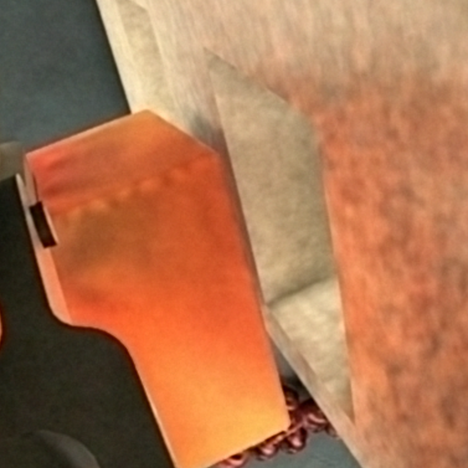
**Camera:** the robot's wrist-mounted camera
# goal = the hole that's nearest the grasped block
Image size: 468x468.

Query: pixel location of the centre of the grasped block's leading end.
(222, 265)
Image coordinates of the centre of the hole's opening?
(282, 240)
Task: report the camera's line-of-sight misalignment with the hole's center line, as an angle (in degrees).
75°
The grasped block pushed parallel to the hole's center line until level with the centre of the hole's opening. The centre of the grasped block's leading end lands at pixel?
(263, 247)
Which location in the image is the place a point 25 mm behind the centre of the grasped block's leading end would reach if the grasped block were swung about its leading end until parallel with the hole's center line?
(99, 315)
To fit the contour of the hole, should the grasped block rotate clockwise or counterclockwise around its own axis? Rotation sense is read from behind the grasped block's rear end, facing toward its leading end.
Clockwise
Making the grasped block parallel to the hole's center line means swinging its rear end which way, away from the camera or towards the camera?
Away
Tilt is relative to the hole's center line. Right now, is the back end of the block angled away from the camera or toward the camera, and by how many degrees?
Toward the camera, 5 degrees
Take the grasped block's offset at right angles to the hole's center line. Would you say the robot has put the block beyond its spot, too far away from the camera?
Yes
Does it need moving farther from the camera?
No.
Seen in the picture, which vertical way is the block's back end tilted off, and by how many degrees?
Down, 2°
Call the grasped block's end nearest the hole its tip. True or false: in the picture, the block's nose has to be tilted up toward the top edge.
False
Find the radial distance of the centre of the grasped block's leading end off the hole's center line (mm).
15.0 mm
